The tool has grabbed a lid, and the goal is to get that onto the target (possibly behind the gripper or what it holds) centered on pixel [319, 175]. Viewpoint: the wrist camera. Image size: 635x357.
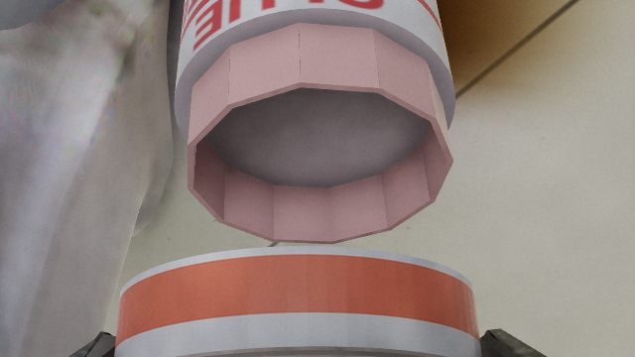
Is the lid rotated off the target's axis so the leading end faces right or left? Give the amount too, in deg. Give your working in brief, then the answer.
Leading end at [299, 304]
10 mm back along its center line: [299, 355]
If it were straight, that would be at [300, 352]
The difference has a component of 0.9 px left
At about 5.28 px/mm, that's 0.9 / 5.28 = 0.2 mm
Its tail end leans asin(0.2 / 10) = 1° that way, so its leading end points right
=> Right, 1°
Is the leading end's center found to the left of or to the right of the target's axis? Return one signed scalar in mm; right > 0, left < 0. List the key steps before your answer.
Leading end at [299, 304], target at [319, 175]
Gap along the axis ≈ 34.8 mm
Pushed straight on, it lands at [295, 164]
Its miss has a component of 23.3 px left
Scale that way ≈ 4.41 px/mm
Offset = 23.3 / 4.41 = 5.3 mm
=> -5.3
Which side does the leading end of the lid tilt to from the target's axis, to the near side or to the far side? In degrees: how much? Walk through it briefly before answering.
If it were straight, the lid would be seen about 63° from end-on
It's seen about 75° from end-on
Its tail end leans 75 - 63 = 12° to the far side, so its leading end points to the near side
=> Near side, 12°
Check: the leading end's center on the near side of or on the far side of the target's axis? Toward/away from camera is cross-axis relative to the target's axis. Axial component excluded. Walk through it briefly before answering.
Leading end at [299, 304], target at [319, 175]
Gap along the axis ≈ 34.8 mm
Pushed straight on, it lands at [295, 164]
Its miss has a component of 12.5 px to the near side
Scale that way ≈ 2.67 px/mm
Offset = 12.5 / 2.67 = 4.7 mm
=> Near side
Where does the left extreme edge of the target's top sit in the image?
[185, 180]
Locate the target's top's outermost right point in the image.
[452, 170]
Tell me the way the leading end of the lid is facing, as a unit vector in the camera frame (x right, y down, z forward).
[-0.02, -0.91, 0.42]
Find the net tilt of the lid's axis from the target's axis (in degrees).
12°
